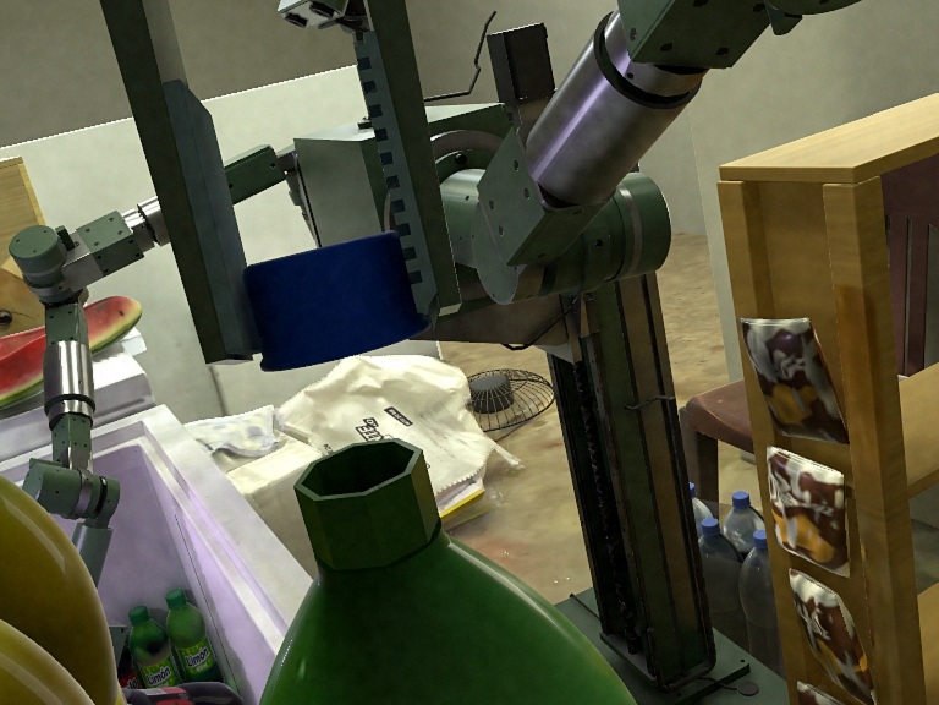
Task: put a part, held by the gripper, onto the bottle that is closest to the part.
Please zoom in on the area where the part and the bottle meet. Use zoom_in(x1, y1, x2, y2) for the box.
zoom_in(190, 220, 550, 580)
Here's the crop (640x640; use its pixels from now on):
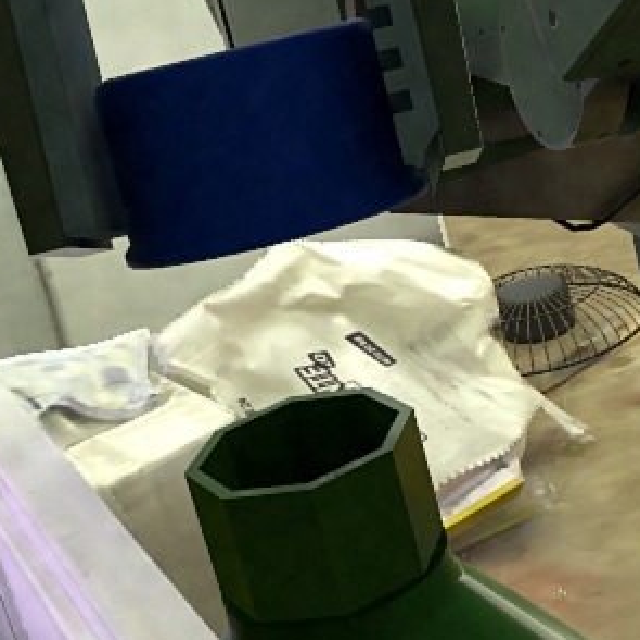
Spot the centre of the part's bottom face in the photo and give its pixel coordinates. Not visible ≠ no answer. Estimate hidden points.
(279, 225)
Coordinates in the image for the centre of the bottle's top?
(299, 439)
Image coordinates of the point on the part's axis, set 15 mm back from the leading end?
(242, 82)
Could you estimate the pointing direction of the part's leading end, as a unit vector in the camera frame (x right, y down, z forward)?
[0.23, 0.96, 0.14]
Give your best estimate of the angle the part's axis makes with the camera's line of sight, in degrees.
84°
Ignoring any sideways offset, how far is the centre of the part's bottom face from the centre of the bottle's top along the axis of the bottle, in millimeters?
24 mm
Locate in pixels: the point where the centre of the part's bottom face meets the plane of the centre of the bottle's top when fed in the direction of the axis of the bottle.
(336, 436)
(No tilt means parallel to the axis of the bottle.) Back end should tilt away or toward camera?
toward
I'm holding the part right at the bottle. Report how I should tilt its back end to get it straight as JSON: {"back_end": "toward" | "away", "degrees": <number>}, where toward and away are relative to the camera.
{"back_end": "toward", "degrees": 10}
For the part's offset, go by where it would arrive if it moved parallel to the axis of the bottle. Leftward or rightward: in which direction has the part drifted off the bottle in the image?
Rightward
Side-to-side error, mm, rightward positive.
4 mm
